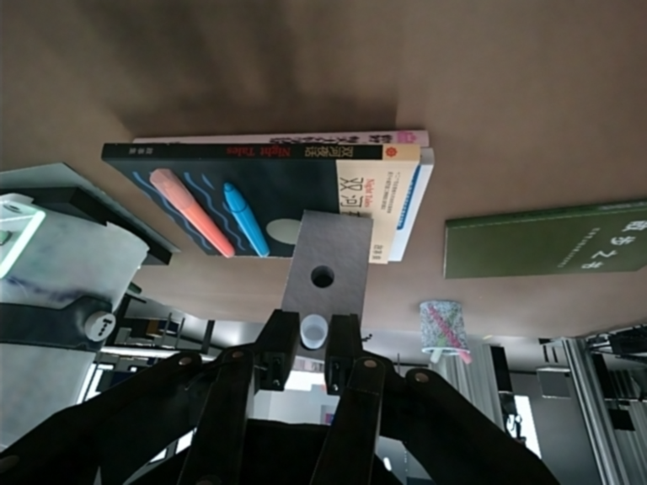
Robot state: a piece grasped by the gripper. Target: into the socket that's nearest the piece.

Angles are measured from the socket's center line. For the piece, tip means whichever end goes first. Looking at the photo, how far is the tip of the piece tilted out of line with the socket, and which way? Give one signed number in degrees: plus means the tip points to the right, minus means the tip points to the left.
-4°
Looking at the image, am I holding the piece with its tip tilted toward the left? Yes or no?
Yes
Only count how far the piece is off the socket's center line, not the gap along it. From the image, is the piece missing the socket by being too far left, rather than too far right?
No
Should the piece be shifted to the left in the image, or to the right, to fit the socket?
It should be shifted to the left.
